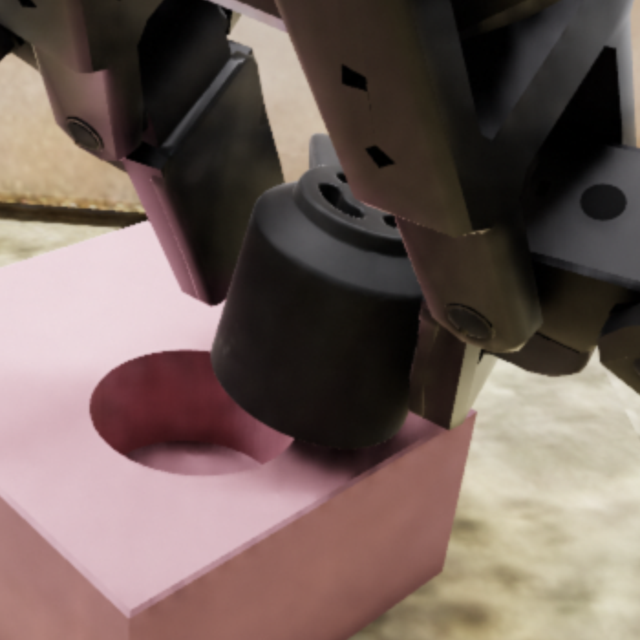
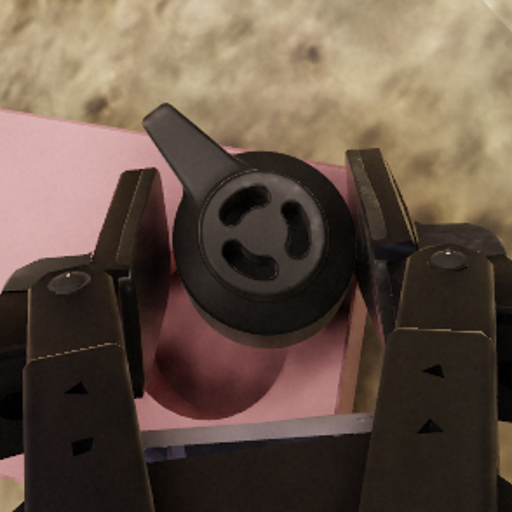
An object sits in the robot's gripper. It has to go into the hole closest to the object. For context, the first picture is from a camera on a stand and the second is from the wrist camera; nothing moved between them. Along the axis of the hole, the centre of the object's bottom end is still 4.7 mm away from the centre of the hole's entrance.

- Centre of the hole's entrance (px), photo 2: [205, 327]
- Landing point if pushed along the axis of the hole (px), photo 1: [305, 405]
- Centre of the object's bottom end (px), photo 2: [265, 262]
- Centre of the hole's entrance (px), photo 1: [195, 407]
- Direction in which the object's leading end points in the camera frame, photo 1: [-0.25, 0.81, 0.53]

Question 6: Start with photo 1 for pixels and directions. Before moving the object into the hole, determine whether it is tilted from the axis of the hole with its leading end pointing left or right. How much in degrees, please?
Left, 11°

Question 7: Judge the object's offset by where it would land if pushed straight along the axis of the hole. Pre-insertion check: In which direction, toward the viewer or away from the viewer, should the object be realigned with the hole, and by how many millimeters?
Toward the viewer, 3 mm

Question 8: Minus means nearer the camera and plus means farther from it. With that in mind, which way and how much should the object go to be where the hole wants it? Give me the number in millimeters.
-3 mm
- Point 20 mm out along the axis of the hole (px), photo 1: [201, 292]
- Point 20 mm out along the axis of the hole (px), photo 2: [179, 326]
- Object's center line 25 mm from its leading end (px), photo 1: [360, 238]
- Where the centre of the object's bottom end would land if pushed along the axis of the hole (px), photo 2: [269, 264]
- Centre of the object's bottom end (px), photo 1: [308, 380]

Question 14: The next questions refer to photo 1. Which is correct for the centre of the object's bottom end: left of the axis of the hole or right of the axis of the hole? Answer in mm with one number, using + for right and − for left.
17

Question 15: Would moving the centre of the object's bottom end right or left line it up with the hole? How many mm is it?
Left, 17 mm

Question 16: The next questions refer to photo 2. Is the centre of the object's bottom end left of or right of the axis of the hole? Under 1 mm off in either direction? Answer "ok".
Right

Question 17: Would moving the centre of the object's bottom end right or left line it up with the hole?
Left
